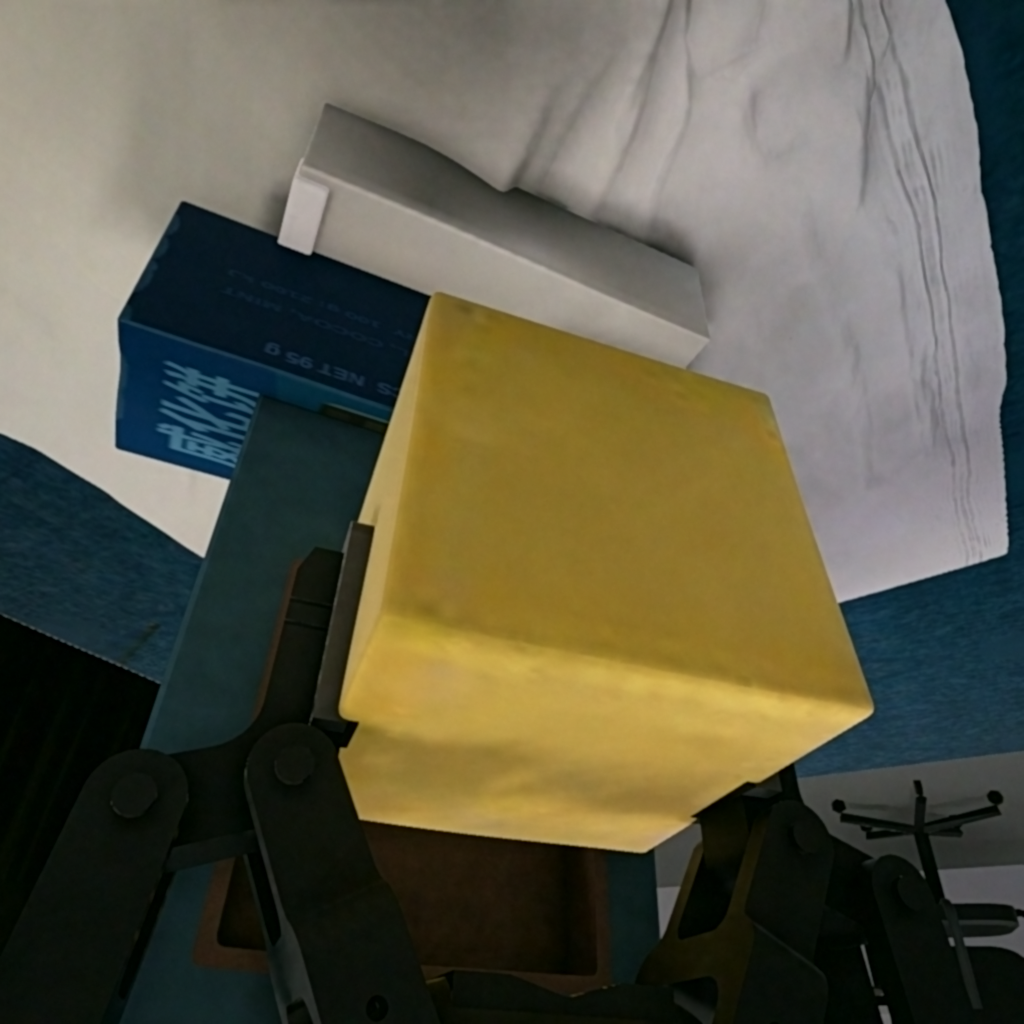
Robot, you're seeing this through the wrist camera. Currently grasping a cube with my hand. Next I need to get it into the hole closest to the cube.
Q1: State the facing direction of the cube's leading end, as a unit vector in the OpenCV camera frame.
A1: [-0.33, 0.62, 0.71]
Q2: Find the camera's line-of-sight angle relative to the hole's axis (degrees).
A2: 25°
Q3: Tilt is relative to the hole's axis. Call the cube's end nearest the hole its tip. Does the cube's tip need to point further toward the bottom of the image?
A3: No
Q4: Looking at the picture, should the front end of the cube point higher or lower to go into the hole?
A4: higher
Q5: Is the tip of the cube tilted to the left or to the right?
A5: The tip is tilted to the right.
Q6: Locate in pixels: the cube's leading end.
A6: (488, 676)
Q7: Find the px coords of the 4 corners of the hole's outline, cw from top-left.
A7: (303, 572), (589, 644), (597, 981), (213, 947)
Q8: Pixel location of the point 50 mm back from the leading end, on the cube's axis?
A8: (575, 546)
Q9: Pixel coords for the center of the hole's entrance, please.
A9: (441, 763)
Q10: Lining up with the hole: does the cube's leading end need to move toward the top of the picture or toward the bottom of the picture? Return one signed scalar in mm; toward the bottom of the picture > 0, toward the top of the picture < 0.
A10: 17.7
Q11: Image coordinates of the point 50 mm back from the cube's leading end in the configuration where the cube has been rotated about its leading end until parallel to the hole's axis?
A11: (600, 574)
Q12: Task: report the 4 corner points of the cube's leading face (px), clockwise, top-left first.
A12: (357, 524), (616, 582), (645, 858), (300, 815)
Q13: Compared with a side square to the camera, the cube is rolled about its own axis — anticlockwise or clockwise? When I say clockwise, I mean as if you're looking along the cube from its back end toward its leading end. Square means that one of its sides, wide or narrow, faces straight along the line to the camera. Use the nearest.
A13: anticlockwise
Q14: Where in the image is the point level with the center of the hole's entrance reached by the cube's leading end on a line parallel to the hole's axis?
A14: (472, 691)
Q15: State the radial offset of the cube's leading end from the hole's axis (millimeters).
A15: 18.9 mm
